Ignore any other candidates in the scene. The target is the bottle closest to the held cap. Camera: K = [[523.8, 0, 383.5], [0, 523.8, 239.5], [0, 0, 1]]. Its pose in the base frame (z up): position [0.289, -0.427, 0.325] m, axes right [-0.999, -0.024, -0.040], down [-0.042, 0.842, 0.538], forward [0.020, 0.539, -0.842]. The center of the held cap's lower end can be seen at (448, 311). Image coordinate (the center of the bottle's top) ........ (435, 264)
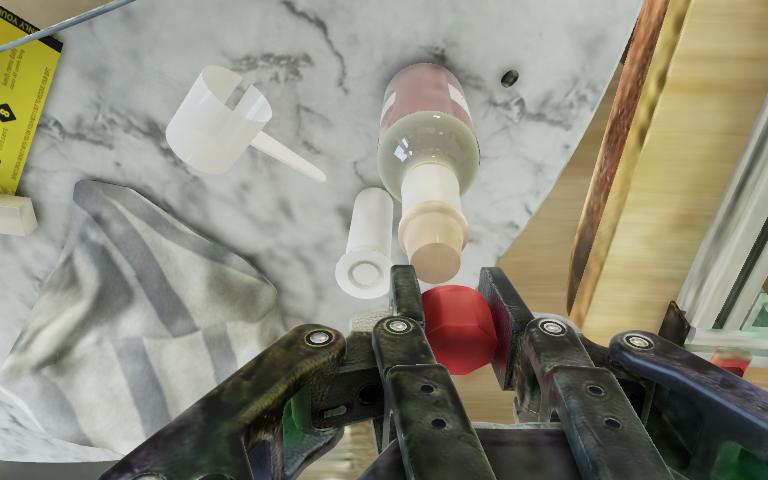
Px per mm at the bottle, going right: 2.9
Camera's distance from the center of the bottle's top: 18.2 cm
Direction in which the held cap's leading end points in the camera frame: [-0.03, -0.66, 0.75]
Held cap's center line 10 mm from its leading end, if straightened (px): (450, 334)
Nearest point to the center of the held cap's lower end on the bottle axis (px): (438, 314)
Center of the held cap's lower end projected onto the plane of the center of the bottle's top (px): (443, 262)

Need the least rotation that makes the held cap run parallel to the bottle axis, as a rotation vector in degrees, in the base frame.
[8, 4, 0]

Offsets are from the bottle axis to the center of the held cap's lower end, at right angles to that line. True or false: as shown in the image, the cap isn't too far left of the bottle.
True

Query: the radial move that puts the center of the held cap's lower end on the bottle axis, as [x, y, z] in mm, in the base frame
[2.8, 1.0, 0.0]

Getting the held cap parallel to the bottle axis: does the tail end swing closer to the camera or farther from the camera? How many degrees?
9 degrees closer

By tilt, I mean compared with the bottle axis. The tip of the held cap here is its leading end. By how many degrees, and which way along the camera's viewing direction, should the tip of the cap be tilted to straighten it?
9° away from the camera

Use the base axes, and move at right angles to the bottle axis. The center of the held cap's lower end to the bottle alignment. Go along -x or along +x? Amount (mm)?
2.8 mm +x

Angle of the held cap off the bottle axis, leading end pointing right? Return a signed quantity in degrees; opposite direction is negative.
-3

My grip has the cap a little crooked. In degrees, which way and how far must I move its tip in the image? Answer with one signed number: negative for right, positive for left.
-3°

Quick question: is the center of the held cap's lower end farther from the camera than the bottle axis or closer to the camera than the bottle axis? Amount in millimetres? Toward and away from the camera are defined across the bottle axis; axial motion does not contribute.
0.6 mm closer
